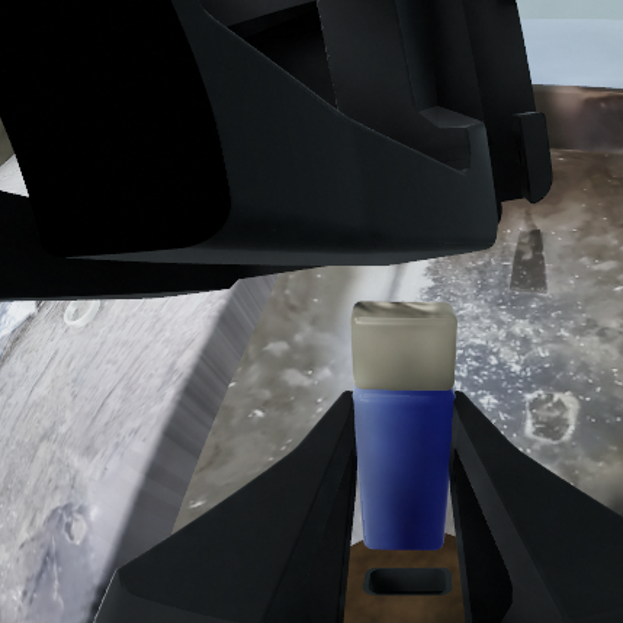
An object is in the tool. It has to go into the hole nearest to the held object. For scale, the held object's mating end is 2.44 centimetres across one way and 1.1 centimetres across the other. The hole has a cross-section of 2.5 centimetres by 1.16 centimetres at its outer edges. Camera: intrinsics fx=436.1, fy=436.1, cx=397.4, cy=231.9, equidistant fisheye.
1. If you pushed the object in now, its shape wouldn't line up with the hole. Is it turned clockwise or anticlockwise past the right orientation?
It's turned anticlockwise past it.

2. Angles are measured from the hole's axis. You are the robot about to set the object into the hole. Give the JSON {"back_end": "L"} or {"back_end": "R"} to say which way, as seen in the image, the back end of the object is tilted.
{"back_end": "R"}

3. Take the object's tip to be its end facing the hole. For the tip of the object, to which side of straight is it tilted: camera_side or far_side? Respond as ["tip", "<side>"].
["tip", "far_side"]

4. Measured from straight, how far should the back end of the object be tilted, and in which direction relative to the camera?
9°, away from the camera

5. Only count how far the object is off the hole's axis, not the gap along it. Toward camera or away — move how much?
3.1 mm toward the camera.
